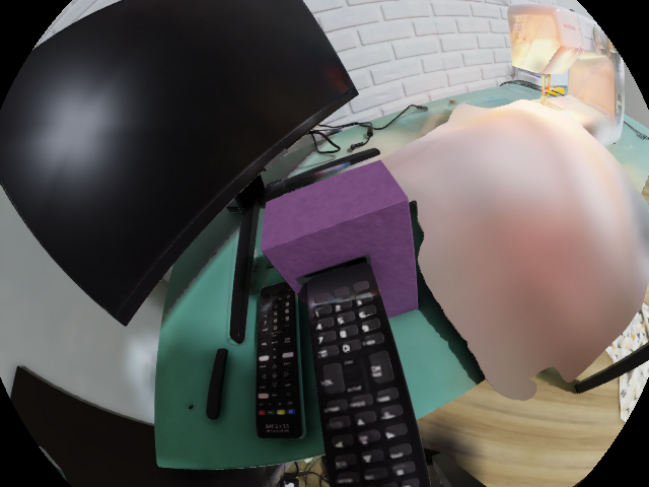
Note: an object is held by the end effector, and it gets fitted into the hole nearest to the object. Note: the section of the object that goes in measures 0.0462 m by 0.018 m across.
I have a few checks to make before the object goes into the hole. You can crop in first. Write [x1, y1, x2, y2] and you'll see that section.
[180, 97, 570, 487]
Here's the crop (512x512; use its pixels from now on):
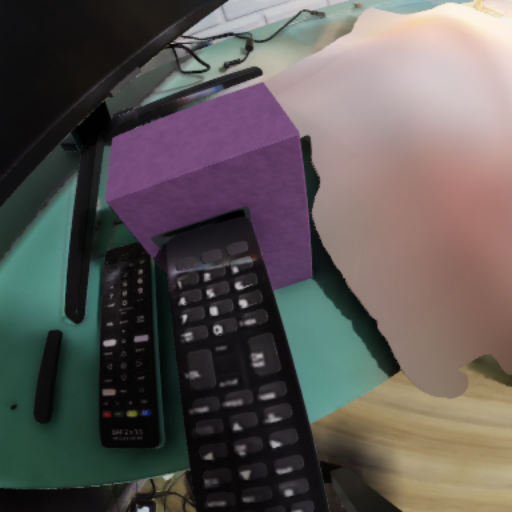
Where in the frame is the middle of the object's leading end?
(209, 235)
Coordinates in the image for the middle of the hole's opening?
(203, 233)
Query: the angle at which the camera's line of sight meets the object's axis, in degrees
53
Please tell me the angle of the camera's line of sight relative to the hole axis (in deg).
52
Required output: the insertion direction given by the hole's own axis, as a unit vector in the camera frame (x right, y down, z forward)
[-0.12, -0.69, 0.72]
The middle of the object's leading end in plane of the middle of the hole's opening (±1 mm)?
yes
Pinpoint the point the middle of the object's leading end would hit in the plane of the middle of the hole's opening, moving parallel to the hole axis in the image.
(209, 235)
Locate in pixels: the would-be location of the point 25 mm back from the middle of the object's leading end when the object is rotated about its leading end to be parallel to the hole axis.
(217, 275)
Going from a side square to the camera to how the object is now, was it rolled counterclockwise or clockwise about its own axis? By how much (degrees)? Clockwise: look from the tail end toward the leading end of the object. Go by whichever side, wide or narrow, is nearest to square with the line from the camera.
9° counterclockwise
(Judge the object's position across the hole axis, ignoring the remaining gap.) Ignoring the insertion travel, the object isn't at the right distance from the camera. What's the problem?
It's too far from the camera.
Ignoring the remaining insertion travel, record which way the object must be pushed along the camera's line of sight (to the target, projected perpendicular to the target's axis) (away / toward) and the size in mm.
Toward, 2.3 mm
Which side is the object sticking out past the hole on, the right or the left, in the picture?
right
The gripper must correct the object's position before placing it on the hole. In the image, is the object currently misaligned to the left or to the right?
To the right
